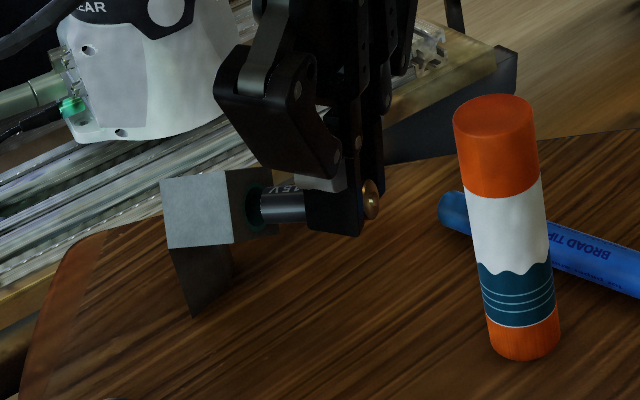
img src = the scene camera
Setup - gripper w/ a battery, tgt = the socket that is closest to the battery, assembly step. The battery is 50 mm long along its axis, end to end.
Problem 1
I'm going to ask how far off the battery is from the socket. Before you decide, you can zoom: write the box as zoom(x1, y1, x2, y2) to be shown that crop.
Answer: zoom(190, 80, 410, 300)
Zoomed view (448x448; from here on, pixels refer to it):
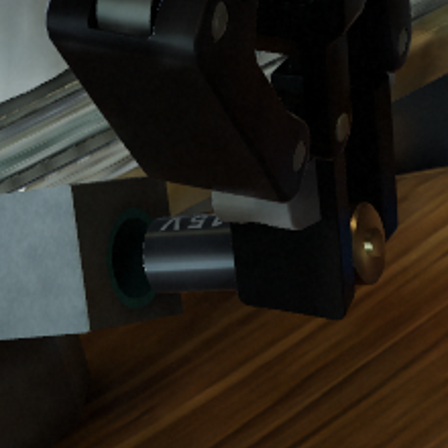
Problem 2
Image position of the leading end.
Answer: (157, 255)
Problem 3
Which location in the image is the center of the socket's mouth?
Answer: (134, 258)
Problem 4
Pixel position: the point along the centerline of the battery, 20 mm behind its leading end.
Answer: (243, 249)
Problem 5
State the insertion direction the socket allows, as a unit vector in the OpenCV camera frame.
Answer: [-0.77, 0.08, 0.64]
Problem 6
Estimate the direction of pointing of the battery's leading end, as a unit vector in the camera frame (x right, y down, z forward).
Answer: [-0.86, 0.06, 0.51]
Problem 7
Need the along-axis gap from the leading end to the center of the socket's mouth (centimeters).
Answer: 0.64
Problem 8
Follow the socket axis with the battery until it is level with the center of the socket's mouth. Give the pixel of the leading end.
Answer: (133, 257)
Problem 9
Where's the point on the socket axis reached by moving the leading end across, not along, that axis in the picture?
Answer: (158, 255)
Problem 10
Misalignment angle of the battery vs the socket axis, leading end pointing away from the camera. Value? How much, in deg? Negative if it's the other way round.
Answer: -8.9
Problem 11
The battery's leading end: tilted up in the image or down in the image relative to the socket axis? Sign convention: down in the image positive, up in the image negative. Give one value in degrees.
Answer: -2.1
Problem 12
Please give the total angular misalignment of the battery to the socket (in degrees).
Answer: 9.1
